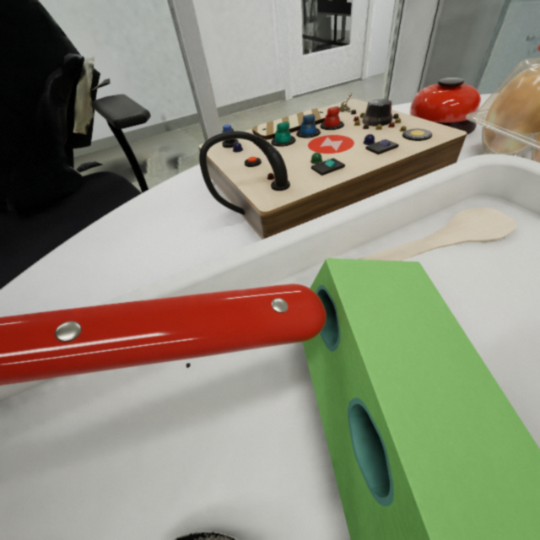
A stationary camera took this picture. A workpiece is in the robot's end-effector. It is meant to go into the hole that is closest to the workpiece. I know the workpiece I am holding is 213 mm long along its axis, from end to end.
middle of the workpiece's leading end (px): [322, 308]
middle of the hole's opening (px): [326, 316]
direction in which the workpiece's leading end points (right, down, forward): [0.93, -0.06, 0.37]
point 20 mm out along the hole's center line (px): [267, 318]
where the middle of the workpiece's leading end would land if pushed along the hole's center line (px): [329, 308]
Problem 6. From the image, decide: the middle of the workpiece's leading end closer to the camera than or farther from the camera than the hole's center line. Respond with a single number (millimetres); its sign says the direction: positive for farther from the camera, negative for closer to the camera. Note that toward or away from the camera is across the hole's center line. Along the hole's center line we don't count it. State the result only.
-2.8
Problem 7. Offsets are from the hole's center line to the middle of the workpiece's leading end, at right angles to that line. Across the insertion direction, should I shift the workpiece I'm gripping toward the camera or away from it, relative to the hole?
I should shift it away from the camera.
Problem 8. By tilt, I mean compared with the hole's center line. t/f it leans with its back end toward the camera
true
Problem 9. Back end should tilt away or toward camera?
away
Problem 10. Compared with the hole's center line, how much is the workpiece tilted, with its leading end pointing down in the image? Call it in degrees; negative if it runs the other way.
-5.7
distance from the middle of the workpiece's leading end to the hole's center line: 3.9 mm
